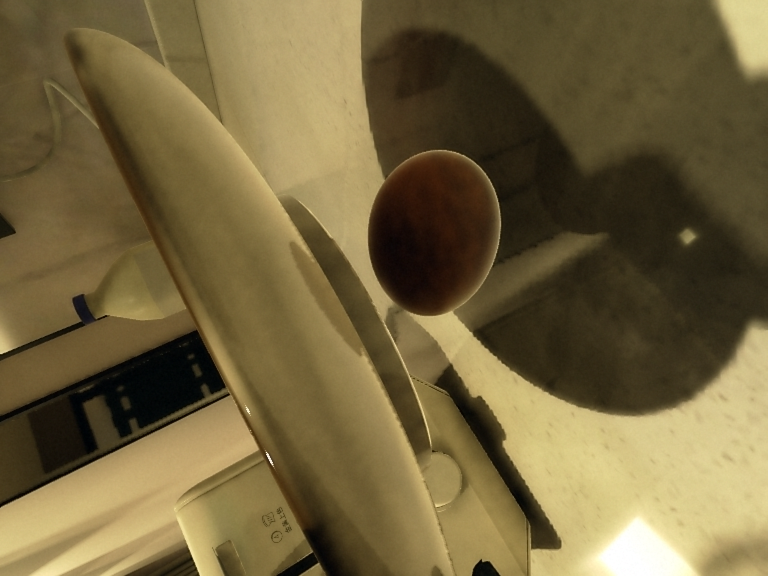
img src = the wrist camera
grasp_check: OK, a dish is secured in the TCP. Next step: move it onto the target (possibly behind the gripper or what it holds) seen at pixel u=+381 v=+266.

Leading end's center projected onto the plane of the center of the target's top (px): [407, 305]
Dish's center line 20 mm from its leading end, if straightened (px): [285, 364]
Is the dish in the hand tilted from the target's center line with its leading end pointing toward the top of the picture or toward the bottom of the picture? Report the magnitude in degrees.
2 degrees up
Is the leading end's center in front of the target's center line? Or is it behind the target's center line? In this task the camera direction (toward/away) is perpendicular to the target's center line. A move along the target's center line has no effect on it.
In front
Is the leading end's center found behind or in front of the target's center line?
In front
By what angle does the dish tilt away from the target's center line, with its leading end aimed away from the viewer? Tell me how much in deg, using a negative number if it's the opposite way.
-1
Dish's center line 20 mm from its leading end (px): [286, 366]
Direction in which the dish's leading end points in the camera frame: [0.85, -0.43, 0.29]
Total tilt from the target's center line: 2 degrees
